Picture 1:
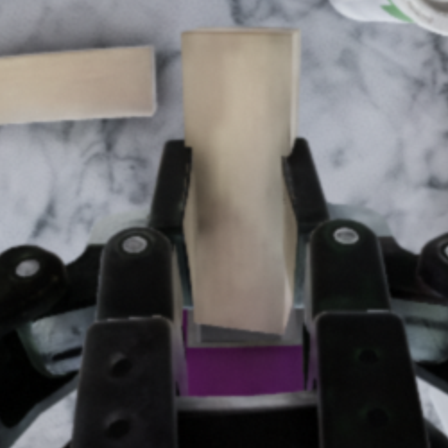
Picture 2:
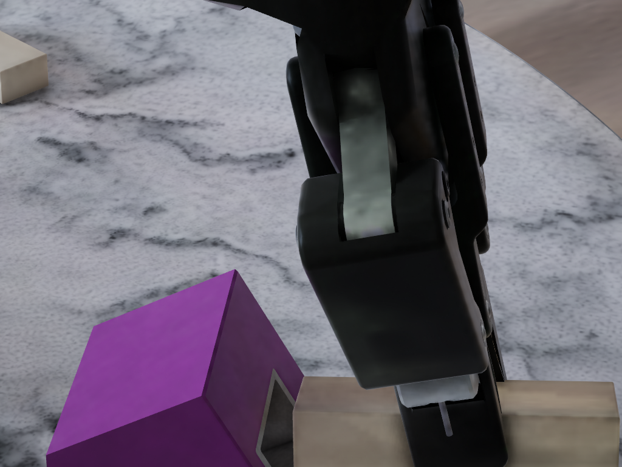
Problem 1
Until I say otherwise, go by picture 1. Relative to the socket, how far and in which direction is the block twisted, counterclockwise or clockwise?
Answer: It's twisted 16° clockwise.
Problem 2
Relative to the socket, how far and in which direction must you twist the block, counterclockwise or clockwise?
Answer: Twist it 16° counterclockwise.
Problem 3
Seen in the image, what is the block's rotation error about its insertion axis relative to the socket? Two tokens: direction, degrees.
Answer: clockwise 16
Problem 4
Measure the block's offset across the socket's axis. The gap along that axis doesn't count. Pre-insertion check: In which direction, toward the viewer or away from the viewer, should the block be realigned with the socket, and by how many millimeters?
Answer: Away from the viewer, 3.7 mm
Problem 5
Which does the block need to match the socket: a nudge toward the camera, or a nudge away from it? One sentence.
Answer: It needs a nudge away from the camera.
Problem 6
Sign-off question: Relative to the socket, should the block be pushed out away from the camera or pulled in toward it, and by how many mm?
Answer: Out away from the camera, 3.7 mm
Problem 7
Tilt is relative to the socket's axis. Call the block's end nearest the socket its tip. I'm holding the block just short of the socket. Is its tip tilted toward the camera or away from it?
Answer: Toward the camera.
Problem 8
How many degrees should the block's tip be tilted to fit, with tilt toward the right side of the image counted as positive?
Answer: -3°
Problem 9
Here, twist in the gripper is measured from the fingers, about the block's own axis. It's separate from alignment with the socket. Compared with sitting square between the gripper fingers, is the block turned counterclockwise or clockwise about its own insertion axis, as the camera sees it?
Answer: Clockwise
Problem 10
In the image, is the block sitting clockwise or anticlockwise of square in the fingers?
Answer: clockwise
